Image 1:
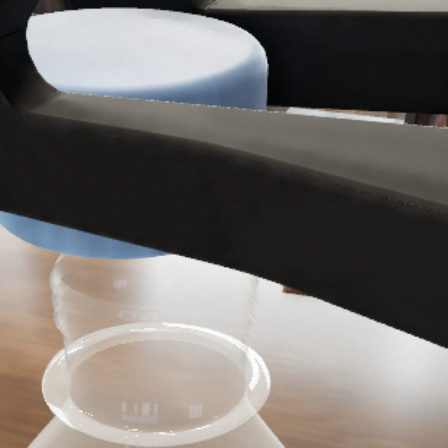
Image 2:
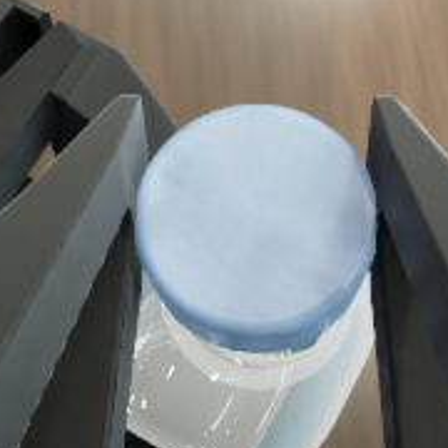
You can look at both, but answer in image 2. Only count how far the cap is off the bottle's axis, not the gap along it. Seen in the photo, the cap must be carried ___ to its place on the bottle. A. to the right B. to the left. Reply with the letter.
A

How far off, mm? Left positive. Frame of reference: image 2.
4.1 mm

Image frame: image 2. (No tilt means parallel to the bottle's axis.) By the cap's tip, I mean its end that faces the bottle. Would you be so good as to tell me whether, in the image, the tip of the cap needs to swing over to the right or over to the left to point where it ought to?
It needs to swing 9° over to the left.

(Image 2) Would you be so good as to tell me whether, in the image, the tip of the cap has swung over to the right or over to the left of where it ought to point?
It has swung 9° over to the right.

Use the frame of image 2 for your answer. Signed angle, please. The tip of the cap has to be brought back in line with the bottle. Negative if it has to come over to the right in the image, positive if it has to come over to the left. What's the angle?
9°

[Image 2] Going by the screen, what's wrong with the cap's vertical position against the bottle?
It's high

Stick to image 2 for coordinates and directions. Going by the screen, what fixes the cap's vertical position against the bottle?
Bring it lower

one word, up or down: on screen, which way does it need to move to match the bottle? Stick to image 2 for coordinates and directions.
down
